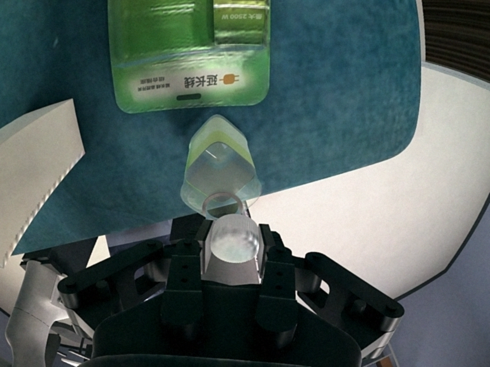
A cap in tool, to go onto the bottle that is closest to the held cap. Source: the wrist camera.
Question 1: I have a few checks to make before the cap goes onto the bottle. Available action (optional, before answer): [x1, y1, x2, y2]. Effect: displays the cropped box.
[180, 170, 290, 280]
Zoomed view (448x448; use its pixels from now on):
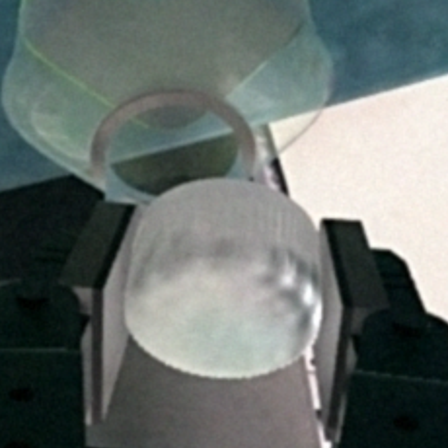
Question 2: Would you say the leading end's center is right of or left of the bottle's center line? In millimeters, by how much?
8.1 mm right
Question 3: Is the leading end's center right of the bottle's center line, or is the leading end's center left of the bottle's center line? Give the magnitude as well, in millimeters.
8.1 mm right
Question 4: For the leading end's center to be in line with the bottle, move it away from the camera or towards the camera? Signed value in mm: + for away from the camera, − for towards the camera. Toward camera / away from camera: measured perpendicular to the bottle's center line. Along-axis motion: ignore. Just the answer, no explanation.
-0.7
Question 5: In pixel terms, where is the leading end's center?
(227, 245)
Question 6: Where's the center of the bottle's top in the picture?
(173, 159)
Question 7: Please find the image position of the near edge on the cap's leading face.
(221, 177)
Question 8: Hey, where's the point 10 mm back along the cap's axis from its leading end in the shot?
(224, 289)
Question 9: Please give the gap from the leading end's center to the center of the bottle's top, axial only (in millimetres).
23.5
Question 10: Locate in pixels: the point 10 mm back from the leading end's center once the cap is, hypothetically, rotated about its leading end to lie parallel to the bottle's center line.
(233, 289)
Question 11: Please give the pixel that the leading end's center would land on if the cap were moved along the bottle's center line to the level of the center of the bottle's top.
(215, 158)
